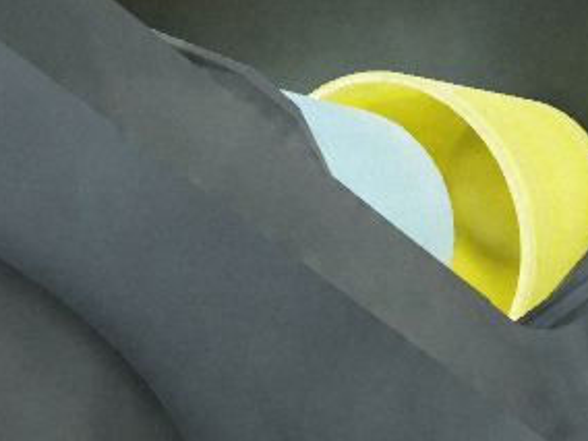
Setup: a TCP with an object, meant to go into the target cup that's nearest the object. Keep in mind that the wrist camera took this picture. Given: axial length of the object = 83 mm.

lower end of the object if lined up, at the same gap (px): [367, 238]
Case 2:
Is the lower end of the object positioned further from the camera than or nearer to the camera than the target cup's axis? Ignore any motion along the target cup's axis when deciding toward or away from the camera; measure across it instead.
further
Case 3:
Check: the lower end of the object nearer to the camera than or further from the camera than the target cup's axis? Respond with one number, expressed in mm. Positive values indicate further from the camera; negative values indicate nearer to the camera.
3.3
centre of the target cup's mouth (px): [379, 234]
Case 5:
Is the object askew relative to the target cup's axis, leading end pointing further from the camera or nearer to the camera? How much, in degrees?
4.7 degrees further
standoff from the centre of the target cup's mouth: 5.3 mm
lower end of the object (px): [350, 223]
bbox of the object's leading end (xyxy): [258, 109, 455, 338]
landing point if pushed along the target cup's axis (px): [363, 219]
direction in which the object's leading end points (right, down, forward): [0.53, -0.05, 0.85]
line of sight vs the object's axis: 31.4 degrees
